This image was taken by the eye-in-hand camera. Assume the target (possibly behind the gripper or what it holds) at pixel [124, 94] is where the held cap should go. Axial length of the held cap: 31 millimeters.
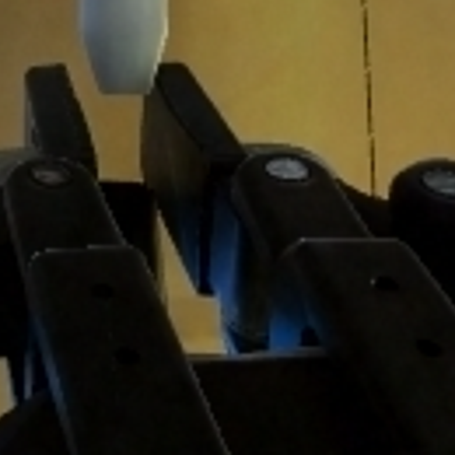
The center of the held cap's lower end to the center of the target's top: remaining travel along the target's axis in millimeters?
15.1 mm
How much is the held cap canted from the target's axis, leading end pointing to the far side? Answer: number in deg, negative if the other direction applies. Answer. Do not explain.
-4.8
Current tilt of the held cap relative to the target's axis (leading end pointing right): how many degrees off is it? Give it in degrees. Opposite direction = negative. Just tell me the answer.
0.1
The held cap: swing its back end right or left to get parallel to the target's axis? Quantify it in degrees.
Right, 0.1°
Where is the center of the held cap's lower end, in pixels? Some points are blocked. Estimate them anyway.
(109, 186)
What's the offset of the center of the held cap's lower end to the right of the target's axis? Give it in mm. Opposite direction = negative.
-2.9
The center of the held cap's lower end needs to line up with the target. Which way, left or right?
Right
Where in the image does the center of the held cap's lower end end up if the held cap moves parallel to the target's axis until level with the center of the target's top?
(107, 95)
